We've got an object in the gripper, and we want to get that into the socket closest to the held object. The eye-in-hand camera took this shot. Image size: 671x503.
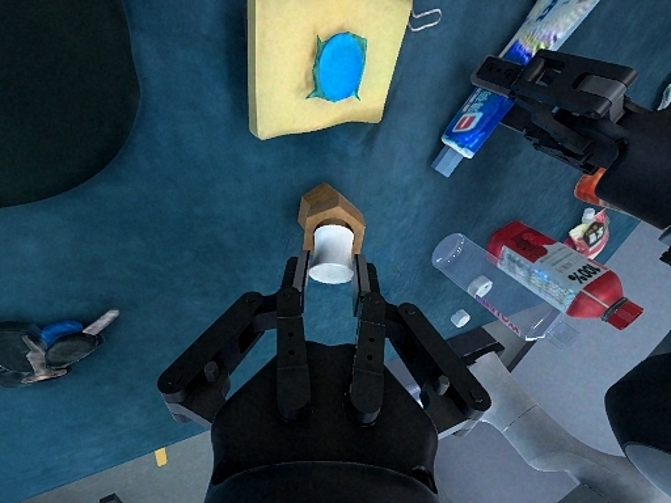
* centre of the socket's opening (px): (333, 238)
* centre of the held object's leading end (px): (333, 236)
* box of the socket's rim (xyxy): [312, 217, 354, 256]
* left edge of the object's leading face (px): (314, 234)
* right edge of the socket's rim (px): (354, 239)
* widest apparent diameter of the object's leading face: 39 px
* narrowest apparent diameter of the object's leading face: 21 px
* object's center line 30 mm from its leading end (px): (331, 274)
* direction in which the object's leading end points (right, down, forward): [0.05, -0.88, 0.48]
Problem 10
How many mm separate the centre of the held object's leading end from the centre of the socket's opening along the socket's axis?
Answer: Can't tell exactly at this size: about 3 to 26 mm. A closer look would help.
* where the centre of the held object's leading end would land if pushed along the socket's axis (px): (334, 231)
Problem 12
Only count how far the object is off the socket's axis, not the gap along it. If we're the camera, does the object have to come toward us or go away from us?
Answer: away from us
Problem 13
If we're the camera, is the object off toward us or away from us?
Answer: toward us
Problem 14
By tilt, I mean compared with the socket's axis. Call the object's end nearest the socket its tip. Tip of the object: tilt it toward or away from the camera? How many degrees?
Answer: Away, 37°
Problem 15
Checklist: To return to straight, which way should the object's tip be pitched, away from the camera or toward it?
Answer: The tip should be pitched 37° away from the camera.
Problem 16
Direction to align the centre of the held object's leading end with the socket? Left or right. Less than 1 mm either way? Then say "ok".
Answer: ok
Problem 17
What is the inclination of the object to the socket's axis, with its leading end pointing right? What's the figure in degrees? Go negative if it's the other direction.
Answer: 1
